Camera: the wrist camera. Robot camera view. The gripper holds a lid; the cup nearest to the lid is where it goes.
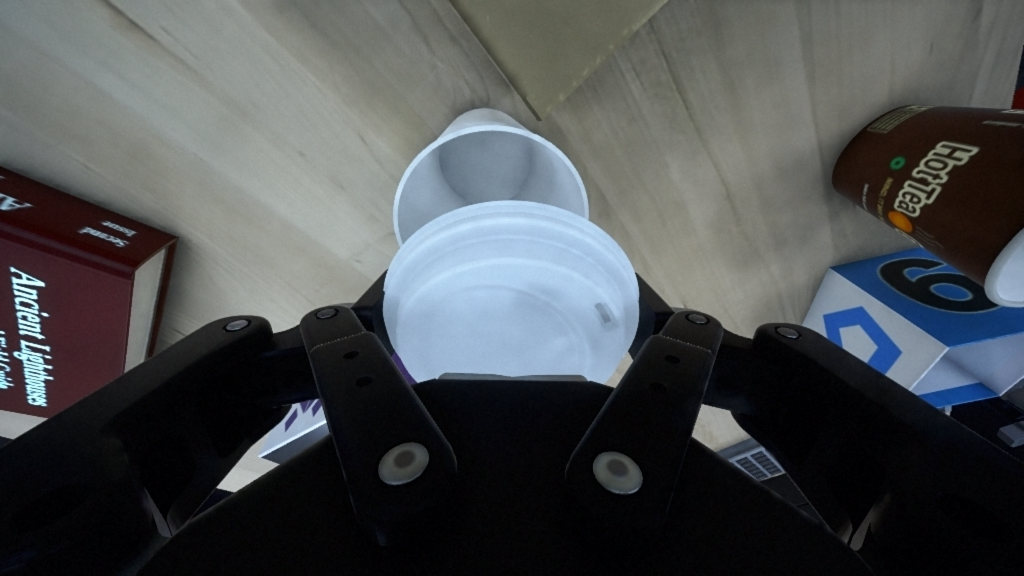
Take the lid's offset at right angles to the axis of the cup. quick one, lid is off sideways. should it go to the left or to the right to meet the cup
to the left
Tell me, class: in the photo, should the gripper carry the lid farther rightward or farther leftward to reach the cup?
It should carry it farther leftward.
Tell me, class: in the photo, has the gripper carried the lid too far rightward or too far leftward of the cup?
It has carried it too far rightward.
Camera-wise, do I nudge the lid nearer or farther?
nearer
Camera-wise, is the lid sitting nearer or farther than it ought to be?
farther
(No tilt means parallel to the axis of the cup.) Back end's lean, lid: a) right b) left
b
